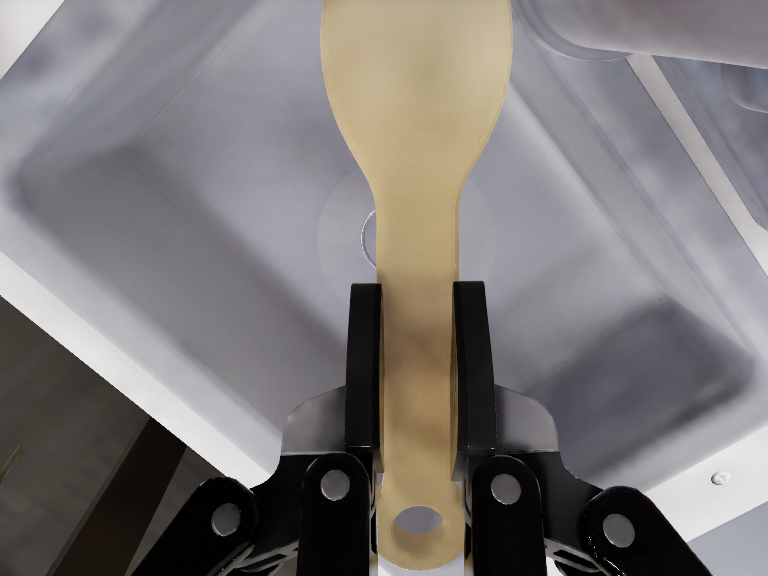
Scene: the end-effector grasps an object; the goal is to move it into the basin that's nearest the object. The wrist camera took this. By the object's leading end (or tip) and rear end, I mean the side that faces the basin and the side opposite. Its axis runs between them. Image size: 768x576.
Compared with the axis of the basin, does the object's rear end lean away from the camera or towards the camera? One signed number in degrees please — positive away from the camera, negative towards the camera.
-8

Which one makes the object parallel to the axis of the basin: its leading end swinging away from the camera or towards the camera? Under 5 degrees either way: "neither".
Towards

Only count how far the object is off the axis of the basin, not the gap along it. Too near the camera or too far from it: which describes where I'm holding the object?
Too near the camera.

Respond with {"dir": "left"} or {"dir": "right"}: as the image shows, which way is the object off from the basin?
{"dir": "right"}

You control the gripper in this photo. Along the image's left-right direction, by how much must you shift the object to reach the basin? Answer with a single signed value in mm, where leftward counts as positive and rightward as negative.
+2.1 mm

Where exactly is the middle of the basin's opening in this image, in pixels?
(408, 292)

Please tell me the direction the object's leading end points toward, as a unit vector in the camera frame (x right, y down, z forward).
[0.03, -0.28, 0.96]

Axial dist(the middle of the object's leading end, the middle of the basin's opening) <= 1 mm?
No

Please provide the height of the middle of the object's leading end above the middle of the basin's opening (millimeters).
46.8 mm

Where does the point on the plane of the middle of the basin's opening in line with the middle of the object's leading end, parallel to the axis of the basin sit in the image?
(409, 218)

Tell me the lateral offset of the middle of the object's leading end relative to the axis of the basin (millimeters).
25.7 mm
